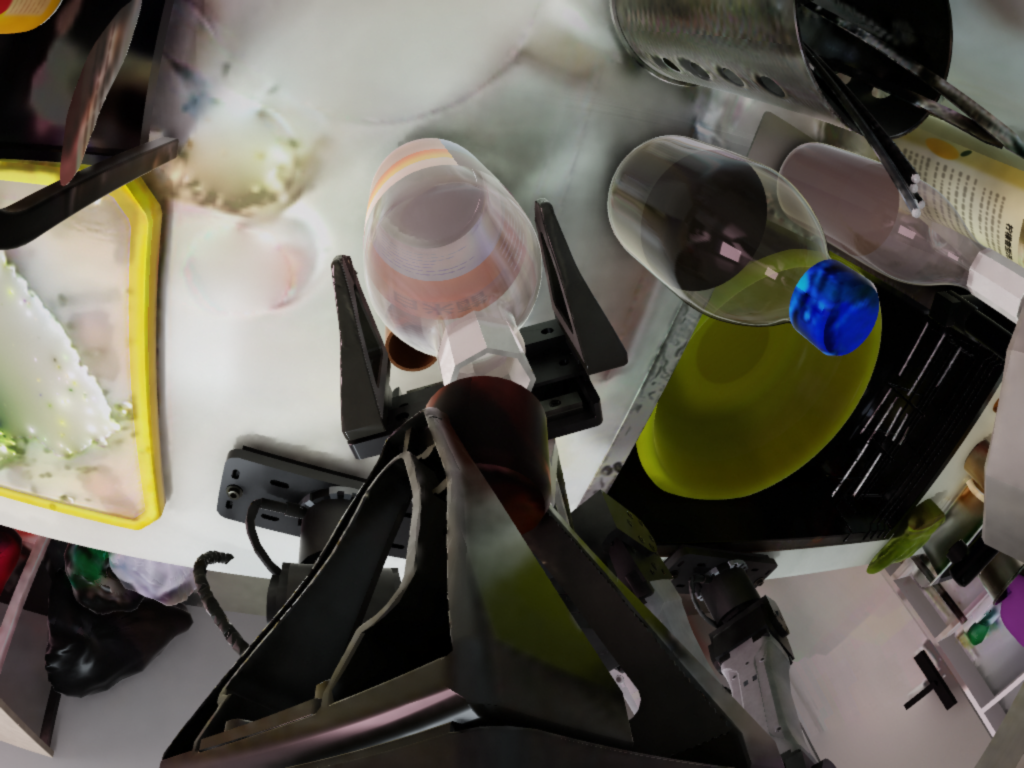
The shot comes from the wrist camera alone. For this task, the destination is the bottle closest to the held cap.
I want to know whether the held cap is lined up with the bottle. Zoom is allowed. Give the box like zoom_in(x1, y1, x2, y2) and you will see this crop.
zoom_in(360, 280, 590, 510)
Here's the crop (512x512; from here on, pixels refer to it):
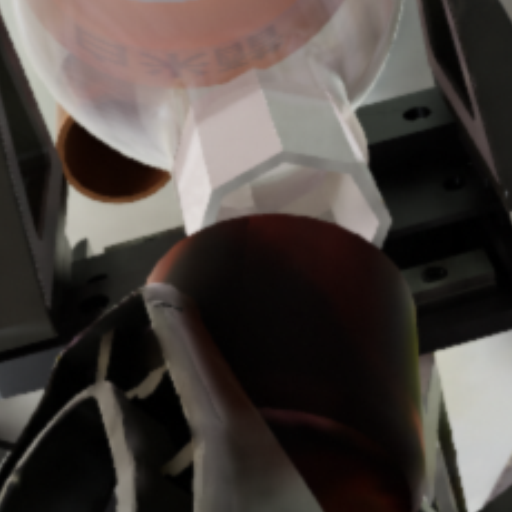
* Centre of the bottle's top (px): [293, 237]
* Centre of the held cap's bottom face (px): [277, 323]
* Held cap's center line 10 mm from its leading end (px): [273, 394]
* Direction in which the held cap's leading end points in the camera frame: [0.00, -0.61, 0.79]
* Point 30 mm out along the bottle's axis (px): [354, 421]
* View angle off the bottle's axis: 36°
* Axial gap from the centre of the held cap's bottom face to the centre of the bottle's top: 14.6 mm
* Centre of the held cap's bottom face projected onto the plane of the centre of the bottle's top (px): [254, 242]
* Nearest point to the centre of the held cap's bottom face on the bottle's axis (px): [319, 318]
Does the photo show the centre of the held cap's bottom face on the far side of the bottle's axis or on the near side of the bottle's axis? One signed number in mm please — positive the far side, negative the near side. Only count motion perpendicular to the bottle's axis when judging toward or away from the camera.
-0.9
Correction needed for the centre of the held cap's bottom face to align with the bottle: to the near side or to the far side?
Far side
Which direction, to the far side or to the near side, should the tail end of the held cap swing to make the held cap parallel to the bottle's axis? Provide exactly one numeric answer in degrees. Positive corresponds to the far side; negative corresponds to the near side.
-1
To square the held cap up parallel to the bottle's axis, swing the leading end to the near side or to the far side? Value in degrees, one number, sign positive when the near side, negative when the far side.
-1
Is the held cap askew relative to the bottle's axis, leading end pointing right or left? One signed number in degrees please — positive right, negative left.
13
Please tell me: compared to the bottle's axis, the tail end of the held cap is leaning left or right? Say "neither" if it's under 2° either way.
Left
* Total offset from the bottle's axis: 4.3 mm
